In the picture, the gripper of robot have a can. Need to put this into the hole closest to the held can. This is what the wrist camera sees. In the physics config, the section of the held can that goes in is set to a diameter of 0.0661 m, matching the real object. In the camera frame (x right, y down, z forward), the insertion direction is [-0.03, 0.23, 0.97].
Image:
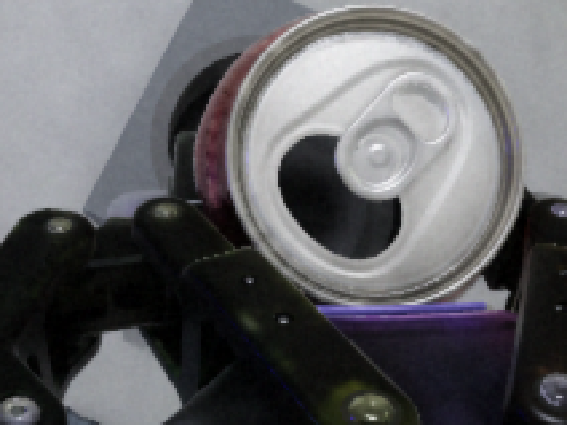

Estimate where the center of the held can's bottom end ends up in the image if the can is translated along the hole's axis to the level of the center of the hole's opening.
(296, 210)
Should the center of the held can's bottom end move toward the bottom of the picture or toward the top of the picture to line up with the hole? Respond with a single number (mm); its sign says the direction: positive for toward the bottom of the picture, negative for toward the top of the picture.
-24.9
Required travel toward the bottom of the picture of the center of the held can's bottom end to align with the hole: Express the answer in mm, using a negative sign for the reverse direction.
-24.9
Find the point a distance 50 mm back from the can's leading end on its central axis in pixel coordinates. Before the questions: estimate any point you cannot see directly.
(321, 195)
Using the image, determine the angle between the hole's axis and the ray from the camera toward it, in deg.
14°
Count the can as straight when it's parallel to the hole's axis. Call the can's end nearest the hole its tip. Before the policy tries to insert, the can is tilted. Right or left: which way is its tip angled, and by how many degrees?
Right, 4 degrees
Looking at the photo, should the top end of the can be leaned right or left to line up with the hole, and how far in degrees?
Right, 4°
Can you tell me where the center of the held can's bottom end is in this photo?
(298, 209)
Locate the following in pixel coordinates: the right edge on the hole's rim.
(354, 141)
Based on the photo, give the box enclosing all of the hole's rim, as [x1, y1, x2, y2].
[168, 51, 354, 235]
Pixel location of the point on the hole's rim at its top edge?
(260, 51)
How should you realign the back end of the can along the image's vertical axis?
Tilt it up
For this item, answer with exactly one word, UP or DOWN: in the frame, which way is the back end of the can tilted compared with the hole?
DOWN
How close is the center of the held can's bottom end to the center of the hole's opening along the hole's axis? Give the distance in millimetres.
Unclear when looking along the axis: probably 0 to 14 mm. A look from the side would help.
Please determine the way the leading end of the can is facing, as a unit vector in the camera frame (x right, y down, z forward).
[0.04, 0.20, 0.98]
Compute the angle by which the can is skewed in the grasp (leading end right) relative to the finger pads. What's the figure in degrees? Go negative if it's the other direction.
0
